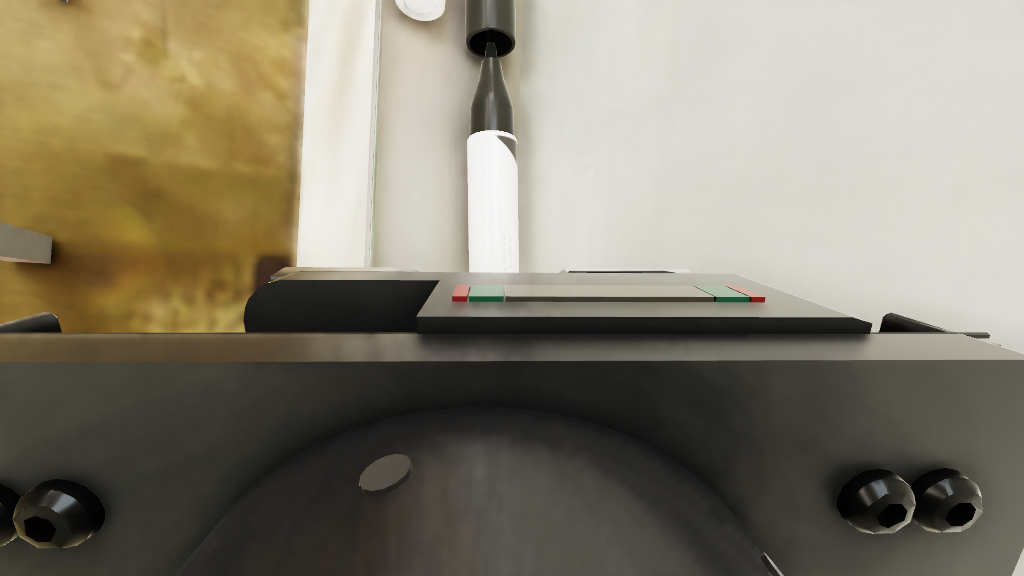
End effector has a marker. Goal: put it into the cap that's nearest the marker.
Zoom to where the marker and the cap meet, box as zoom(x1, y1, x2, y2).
zoom(420, 0, 560, 140)
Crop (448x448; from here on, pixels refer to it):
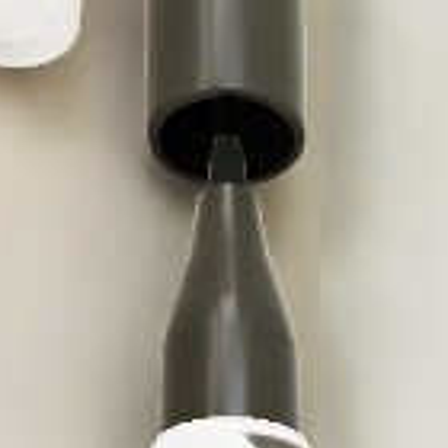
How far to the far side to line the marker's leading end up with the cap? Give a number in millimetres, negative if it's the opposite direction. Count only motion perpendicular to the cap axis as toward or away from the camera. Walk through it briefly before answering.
Leading end at [226, 132], cap at [226, 141]
Gap along the axis ≈ 0.8 mm
Pushed straight in, it lands at [226, 125]
Its miss has a component of 16.0 px to the near side
Scale that way ≈ 5.65 px/mm
Offset = 16.0 / 5.65 = 2.8 mm
Answer: 2.8
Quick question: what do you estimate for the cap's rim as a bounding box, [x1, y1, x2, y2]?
[158, 97, 294, 181]
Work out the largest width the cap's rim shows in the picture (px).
137 px
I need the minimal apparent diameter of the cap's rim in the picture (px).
84 px
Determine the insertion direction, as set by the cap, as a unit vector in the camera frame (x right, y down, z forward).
[-0.01, -1.00, -0.01]
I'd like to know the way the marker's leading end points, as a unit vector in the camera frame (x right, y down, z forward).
[-0.01, -1.00, 0.01]
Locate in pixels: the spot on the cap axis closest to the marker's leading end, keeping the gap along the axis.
[226, 148]
